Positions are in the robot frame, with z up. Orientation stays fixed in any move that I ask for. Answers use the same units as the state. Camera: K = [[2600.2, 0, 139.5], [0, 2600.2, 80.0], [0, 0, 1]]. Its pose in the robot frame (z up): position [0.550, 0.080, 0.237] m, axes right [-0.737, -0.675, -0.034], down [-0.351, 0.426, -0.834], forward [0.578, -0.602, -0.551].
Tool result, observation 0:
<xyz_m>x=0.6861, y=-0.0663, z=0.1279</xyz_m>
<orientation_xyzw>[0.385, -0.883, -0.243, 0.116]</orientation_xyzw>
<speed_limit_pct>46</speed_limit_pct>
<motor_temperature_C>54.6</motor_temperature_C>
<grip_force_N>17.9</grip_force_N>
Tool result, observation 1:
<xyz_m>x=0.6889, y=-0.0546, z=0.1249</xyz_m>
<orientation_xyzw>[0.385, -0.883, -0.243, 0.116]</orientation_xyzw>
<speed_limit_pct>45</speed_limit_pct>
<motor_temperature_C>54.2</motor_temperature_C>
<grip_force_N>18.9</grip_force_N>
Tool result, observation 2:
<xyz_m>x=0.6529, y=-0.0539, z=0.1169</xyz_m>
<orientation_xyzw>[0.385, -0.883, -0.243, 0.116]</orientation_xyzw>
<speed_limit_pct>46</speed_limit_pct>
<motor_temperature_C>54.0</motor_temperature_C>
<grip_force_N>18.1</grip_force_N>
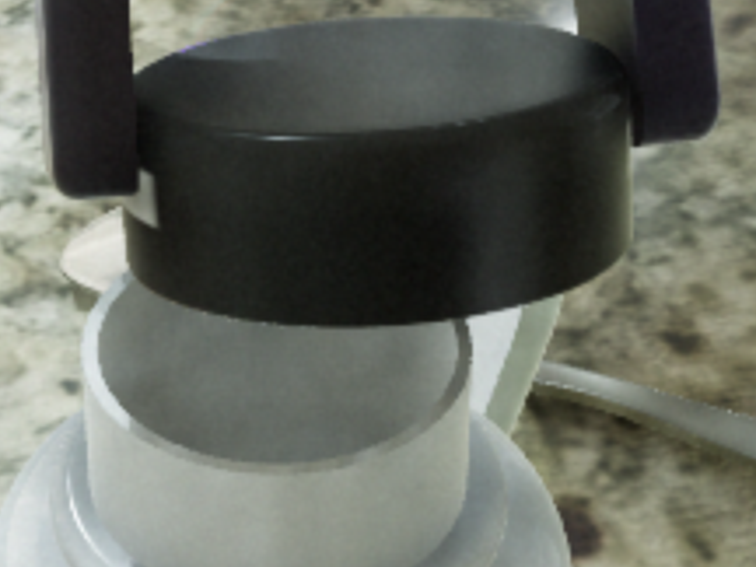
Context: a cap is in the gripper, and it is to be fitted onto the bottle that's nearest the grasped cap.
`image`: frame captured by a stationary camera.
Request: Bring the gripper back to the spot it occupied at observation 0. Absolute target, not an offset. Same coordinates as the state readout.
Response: x=0.6861, y=-0.0663, z=0.1279

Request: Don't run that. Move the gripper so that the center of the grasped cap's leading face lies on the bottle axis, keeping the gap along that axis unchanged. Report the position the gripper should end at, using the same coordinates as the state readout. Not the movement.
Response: x=0.6586, y=-0.0480, z=0.1169

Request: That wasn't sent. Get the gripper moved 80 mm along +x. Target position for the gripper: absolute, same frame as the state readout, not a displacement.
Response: x=0.7329, y=-0.0539, z=0.1169
